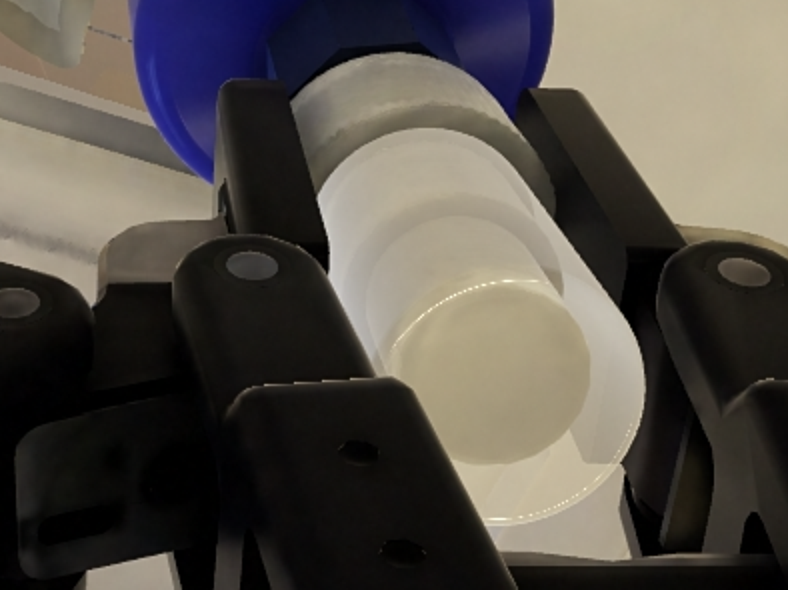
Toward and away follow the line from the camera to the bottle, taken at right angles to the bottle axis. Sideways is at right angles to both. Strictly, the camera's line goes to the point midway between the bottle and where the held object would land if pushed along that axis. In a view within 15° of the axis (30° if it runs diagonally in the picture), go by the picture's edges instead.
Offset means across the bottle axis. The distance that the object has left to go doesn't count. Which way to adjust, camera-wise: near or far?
Near.
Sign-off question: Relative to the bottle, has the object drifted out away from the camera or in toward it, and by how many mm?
Out away from the camera, 3.2 mm
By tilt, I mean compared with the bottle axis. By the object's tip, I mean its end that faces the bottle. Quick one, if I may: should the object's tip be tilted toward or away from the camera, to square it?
Toward
